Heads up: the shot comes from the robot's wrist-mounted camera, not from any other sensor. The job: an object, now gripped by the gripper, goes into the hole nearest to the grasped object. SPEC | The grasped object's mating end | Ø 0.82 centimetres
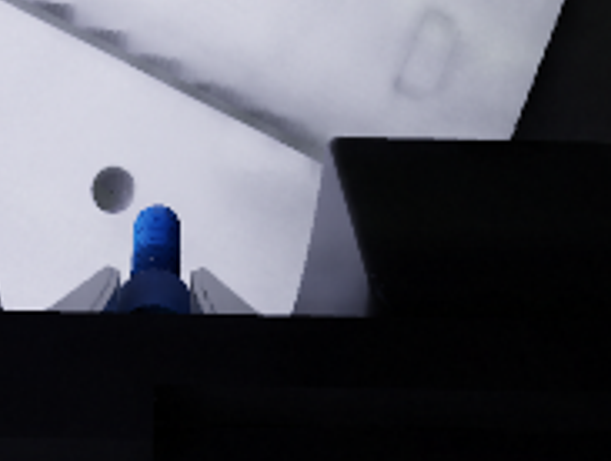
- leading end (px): [157, 224]
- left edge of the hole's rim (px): [92, 188]
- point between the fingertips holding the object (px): [151, 292]
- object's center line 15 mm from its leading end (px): [154, 283]
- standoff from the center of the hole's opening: 33.0 mm
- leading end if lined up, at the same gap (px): [104, 247]
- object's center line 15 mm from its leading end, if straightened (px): [156, 257]
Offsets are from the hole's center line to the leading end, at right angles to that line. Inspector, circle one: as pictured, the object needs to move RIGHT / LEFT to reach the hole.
Left
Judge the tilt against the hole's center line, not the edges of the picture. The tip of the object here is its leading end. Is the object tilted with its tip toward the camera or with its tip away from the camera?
It's tilted 16° with its tip toward the camera.
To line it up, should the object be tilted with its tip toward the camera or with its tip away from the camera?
Tilt it 16° with its tip away from the camera.
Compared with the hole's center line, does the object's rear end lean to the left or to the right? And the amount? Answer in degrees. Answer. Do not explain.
0°
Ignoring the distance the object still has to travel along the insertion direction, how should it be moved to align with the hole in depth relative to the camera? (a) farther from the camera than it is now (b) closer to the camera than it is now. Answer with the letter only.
a
